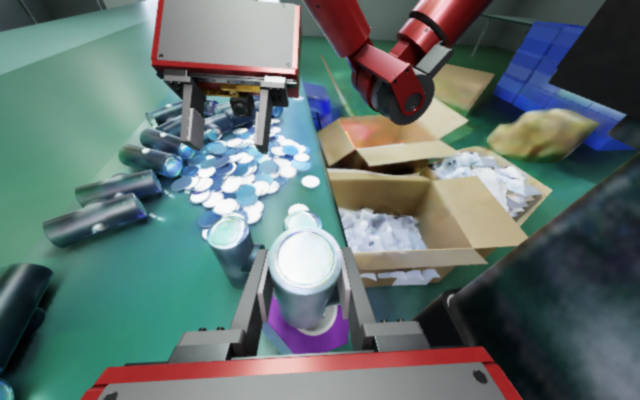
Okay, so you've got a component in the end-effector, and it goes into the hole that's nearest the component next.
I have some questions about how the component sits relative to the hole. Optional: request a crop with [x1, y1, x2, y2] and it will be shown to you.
[200, 200, 400, 400]
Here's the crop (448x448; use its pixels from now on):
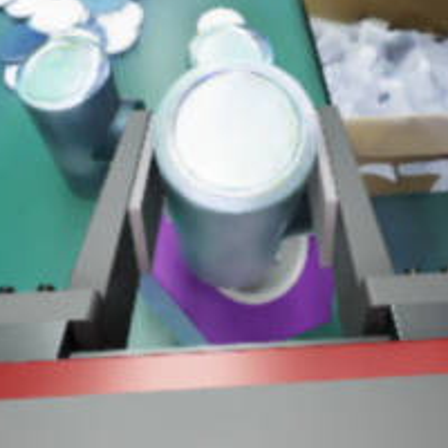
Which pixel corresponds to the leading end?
(230, 230)
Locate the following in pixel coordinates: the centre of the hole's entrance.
(253, 235)
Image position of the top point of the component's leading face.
(232, 178)
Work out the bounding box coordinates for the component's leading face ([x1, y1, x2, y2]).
[178, 178, 281, 289]
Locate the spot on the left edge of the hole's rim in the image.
(203, 232)
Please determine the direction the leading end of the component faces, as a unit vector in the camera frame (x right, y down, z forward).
[-0.08, 0.63, 0.77]
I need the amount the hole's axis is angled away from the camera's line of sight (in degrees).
19.4
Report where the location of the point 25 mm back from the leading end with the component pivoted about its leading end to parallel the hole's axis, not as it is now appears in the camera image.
(246, 219)
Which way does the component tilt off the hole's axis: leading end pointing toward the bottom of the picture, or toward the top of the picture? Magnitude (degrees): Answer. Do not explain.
4.4° down
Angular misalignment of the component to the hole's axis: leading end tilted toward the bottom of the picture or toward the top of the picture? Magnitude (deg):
4.4° down
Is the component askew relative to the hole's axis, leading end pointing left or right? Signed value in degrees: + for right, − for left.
14.2
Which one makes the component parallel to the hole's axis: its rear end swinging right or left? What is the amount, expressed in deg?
14.2° right
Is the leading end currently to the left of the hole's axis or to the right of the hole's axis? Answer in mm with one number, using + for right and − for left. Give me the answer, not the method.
-14
